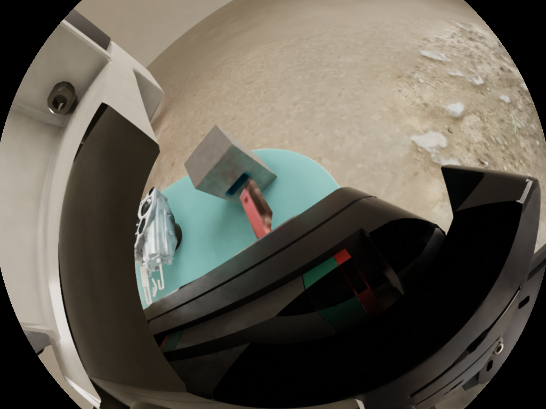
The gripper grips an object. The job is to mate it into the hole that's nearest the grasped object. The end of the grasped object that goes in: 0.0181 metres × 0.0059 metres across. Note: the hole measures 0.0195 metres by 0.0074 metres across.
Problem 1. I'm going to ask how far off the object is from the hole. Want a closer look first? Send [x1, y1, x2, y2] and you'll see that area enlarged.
[190, 160, 290, 260]
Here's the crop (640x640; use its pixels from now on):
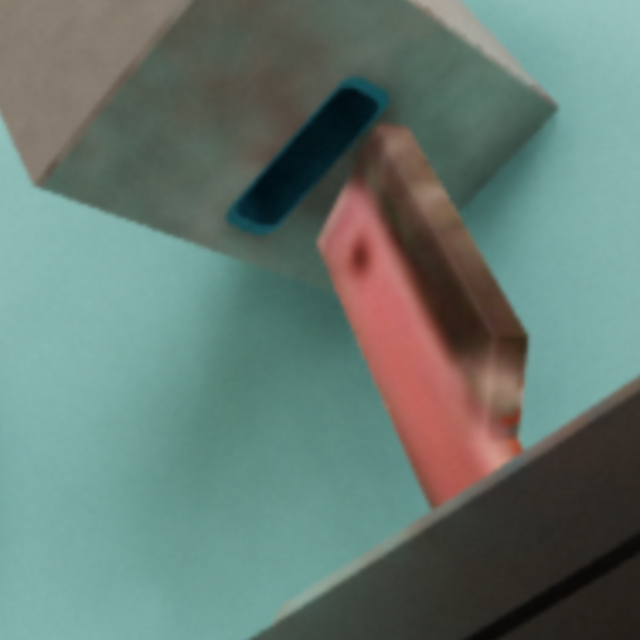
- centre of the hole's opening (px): (307, 158)
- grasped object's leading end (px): (359, 182)
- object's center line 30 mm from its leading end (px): (466, 390)
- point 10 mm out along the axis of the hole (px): (349, 217)
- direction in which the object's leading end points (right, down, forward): [-0.43, -0.74, 0.52]
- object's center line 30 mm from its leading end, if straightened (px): (503, 374)
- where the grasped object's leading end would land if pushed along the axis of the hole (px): (347, 166)
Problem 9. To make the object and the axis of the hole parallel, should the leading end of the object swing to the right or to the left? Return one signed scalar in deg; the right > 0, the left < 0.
-7
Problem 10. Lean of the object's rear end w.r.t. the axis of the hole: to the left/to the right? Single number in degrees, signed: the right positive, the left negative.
-7
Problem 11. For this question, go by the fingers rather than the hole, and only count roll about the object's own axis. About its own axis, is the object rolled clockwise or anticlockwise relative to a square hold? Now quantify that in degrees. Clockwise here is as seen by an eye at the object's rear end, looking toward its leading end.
anticlockwise, 30°
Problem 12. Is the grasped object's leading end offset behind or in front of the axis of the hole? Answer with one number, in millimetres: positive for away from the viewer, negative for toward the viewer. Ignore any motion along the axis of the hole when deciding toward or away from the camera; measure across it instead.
5.4
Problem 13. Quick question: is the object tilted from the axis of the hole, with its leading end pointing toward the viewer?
no
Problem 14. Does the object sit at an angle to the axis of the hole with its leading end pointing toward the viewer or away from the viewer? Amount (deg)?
away, 3°
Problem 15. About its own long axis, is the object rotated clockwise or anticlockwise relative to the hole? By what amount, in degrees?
anticlockwise, 22°
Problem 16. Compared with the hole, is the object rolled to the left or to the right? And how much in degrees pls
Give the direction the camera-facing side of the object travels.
left, 22°
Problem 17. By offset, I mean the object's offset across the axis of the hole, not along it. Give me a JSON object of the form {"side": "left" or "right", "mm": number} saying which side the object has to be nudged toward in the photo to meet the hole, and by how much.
{"side": "left", "mm": 3.1}
